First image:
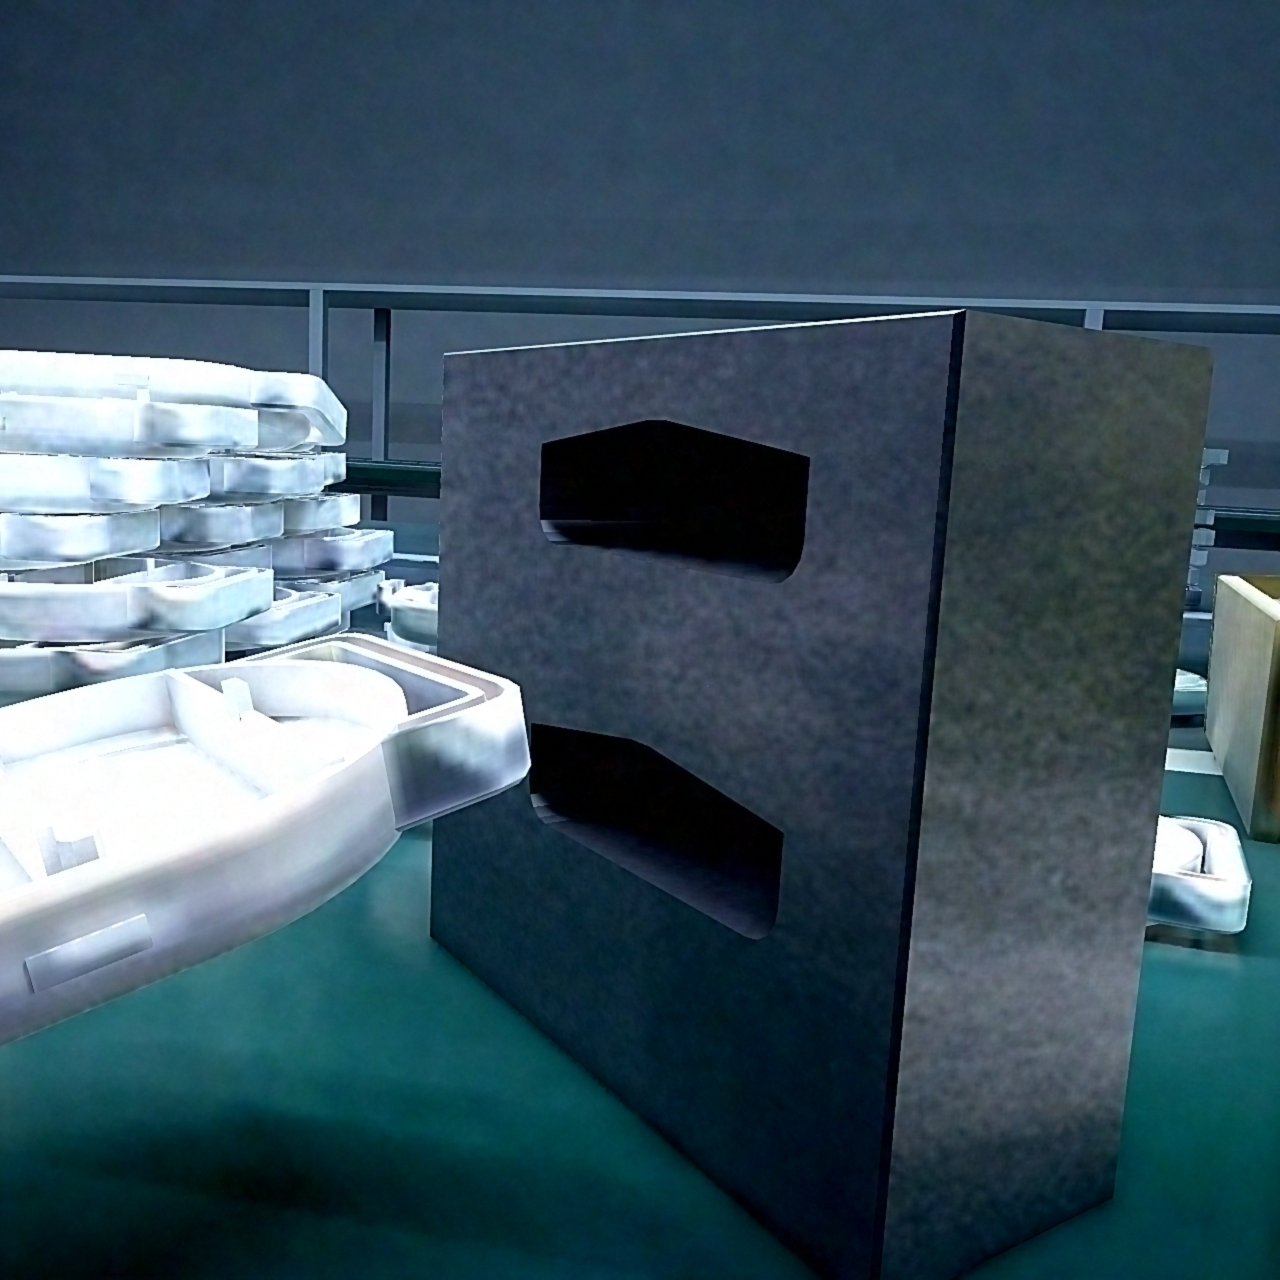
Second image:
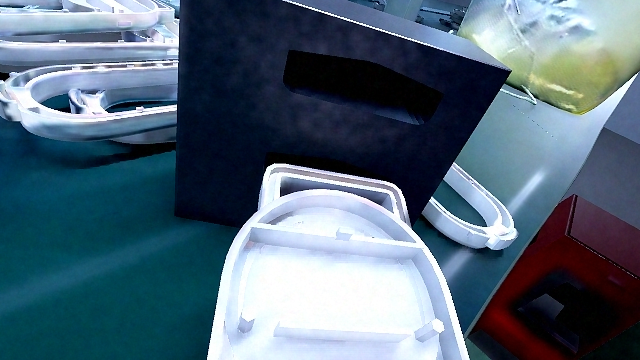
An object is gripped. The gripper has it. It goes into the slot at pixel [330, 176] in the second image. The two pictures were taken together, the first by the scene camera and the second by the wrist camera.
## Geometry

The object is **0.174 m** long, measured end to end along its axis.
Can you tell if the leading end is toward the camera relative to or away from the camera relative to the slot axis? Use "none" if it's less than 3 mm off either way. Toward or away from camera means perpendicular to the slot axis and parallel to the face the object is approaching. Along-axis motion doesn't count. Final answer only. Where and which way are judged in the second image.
toward
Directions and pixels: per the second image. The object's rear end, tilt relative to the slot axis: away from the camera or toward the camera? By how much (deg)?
12 deg away
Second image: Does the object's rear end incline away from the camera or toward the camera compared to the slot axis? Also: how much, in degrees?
12 deg away
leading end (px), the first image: (439, 694)
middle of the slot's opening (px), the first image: (636, 808)
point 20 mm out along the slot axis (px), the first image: (507, 828)
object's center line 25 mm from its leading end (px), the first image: (249, 755)
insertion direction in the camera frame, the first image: [0.83, -0.05, 0.56]
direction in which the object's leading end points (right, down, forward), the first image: [0.78, -0.26, 0.57]
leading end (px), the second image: (331, 182)
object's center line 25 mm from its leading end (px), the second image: (336, 245)
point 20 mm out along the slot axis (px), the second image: (333, 206)
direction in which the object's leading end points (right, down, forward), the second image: [-0.03, -0.76, 0.65]
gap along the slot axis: 27.0 mm
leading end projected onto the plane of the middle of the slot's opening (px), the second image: (328, 142)
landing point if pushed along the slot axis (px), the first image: (618, 680)
